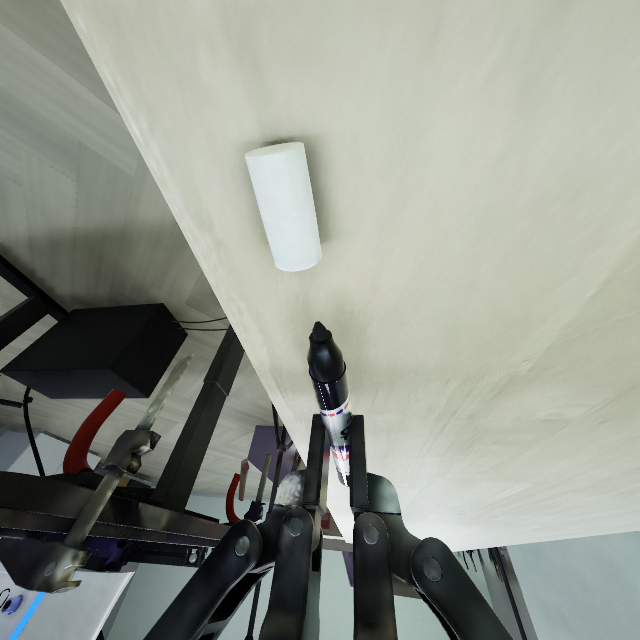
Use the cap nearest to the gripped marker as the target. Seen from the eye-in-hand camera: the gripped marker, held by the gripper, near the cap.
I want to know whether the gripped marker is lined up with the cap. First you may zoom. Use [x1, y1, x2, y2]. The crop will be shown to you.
[220, 190, 430, 400]
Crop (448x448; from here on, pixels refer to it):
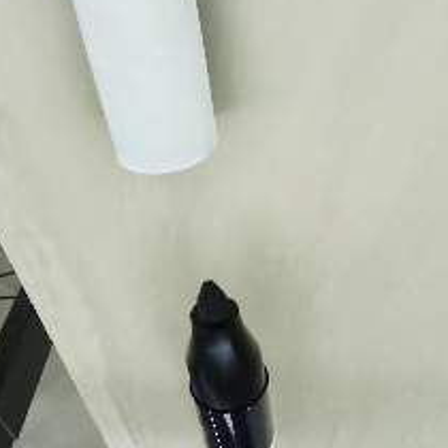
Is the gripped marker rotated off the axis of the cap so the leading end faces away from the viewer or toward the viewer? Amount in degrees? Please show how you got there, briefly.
Leading end at x=208, y=282
30 mm back along its center line: x=233, y=401
If it were straight, that would be at x=230, y=391
The difference has a component of 11.1 px toward the viewer
At about 4.48 px/mm, that's 11.1 / 4.48 = 2.5 mm
Its tail end leans asin(2.5 / 30) = 5° that way, so its leading end points away from the viewer
So: 5 deg away
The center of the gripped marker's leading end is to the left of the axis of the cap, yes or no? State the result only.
no
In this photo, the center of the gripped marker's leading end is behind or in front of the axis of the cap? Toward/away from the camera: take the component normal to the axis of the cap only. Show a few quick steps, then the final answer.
Leading end at x=208, y=282, cap at x=167, y=145
Gap along the axis ≈ 18.4 mm
Pushed straight in, it lands at x=187, y=180
Its miss has a component of 37.7 px toward the viewer
Scale that way ≈ 3.79 px/mm
Offset = 37.7 / 3.79 = 9.9 mm
So: in front
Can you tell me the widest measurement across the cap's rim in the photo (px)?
98
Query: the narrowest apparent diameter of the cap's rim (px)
48
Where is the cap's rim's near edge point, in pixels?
x=172, y=171
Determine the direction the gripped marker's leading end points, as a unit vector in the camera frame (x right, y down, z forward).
[-0.15, -0.77, -0.62]
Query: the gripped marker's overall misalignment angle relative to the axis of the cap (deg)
5
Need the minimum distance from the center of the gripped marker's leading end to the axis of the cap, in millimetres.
10.1
